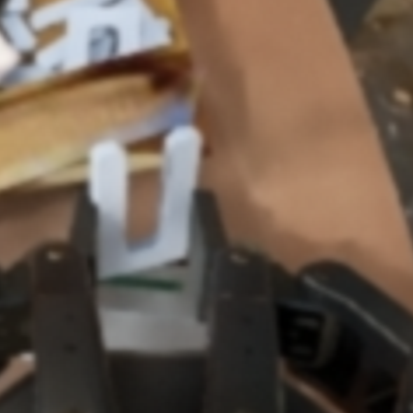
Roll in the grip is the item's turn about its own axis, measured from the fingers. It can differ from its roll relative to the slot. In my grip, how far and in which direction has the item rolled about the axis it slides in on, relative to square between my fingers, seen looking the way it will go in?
21° counterclockwise
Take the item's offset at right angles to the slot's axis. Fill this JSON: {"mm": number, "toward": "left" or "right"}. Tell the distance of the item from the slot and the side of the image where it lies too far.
{"mm": 3.9, "toward": "right"}
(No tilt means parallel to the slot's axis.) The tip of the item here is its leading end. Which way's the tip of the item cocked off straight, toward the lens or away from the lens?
Away
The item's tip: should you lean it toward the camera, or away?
toward
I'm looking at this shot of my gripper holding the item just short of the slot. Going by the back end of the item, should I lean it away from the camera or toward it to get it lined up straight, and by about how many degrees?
Away from the camera, 19°
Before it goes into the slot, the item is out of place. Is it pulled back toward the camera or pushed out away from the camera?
Pulled back
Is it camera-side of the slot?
Yes.
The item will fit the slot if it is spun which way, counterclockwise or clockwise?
clockwise
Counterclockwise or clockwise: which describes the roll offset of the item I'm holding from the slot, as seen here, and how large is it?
Counterclockwise, 28°.
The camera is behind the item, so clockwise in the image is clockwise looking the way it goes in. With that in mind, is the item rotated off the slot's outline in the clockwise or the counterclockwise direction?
It's rotated off in the counterclockwise direction.
